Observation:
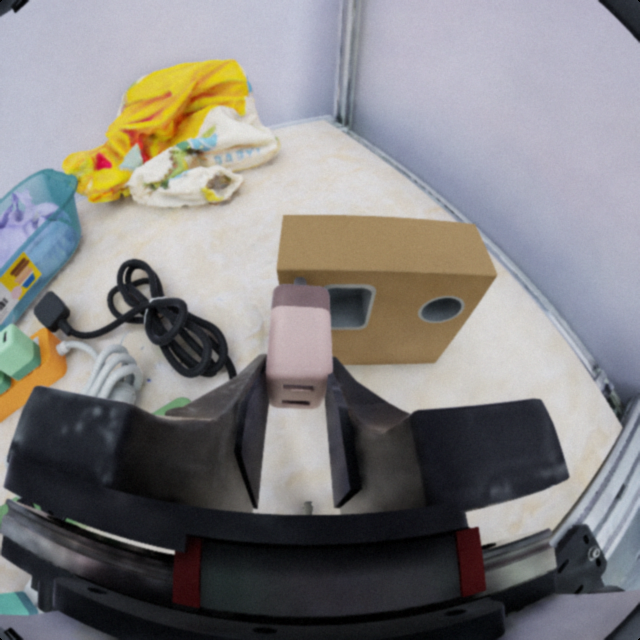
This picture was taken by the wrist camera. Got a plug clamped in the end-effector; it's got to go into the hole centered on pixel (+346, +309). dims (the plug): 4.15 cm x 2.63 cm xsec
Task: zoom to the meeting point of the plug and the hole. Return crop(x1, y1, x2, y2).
crop(140, 140, 470, 470)
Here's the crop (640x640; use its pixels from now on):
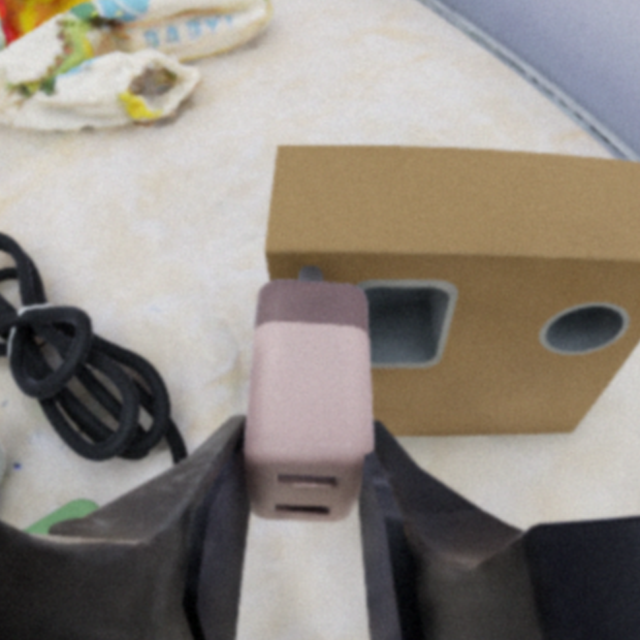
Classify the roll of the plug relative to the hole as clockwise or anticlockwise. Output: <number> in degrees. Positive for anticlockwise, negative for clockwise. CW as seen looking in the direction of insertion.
-7
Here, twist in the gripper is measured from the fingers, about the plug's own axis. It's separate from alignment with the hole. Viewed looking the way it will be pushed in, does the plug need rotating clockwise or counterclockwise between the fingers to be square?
counterclockwise
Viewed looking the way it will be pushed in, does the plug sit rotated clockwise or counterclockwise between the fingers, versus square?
clockwise
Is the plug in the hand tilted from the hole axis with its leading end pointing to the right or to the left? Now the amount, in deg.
1 degree left
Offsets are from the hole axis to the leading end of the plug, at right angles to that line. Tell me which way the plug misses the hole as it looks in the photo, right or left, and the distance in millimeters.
Left, 26.5 millimeters
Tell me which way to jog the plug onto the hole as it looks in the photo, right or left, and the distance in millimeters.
Right, 26.5 millimeters
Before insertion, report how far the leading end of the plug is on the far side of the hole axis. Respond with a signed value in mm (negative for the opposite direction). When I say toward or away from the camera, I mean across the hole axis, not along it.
-26.1
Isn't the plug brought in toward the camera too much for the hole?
Yes
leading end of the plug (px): [309, 282]
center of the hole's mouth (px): [399, 328]
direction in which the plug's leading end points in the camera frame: [-0.02, -0.82, 0.57]
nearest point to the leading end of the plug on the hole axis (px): [400, 333]
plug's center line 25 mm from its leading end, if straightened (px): [305, 360]
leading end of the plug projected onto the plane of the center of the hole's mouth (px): [309, 277]
